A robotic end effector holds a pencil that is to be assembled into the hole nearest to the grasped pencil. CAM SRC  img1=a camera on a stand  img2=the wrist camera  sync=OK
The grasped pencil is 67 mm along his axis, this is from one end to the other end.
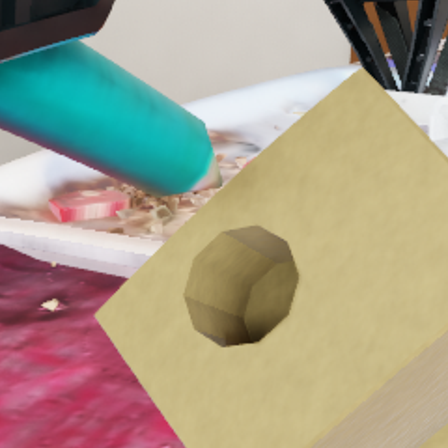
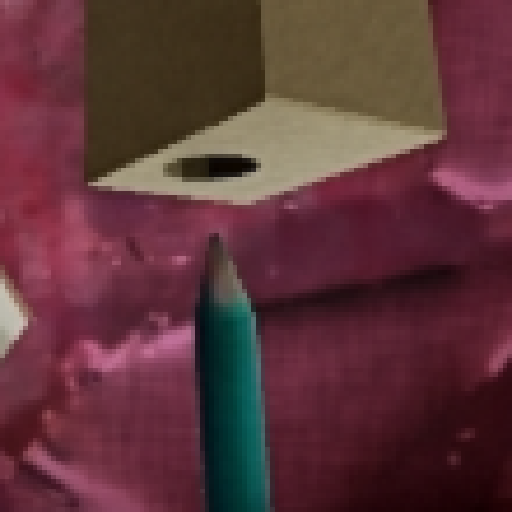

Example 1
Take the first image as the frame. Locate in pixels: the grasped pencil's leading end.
[218, 183]
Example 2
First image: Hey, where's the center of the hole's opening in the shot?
[239, 285]
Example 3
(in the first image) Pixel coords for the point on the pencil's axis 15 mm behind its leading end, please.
[131, 135]
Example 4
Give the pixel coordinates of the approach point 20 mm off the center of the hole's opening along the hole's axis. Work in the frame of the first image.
[131, 235]
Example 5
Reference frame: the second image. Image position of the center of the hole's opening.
[211, 168]
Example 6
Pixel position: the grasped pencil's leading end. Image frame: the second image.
[215, 233]
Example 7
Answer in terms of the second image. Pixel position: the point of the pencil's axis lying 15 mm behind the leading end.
[224, 373]
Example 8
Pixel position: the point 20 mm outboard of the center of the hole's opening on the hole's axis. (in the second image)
[218, 335]
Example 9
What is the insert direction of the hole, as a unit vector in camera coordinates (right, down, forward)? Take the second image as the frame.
[-0.05, -0.94, 0.34]
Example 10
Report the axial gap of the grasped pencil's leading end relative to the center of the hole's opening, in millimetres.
9.6 mm
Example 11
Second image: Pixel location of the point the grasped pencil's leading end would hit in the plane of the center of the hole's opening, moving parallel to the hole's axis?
[211, 151]
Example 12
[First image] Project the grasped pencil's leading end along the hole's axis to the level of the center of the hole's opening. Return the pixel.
[261, 212]
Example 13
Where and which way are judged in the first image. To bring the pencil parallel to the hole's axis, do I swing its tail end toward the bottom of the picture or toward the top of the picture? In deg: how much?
Up, 3°
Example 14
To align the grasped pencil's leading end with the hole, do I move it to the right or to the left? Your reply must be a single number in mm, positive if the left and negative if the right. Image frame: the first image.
2.1
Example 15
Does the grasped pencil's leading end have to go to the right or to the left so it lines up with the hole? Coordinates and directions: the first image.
Left
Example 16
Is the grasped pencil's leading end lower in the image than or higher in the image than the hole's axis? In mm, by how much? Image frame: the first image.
Higher, 7.2 mm
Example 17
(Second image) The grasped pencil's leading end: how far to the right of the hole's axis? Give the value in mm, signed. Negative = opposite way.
0.2
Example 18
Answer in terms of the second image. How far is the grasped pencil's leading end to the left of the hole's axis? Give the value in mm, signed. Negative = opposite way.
-0.2
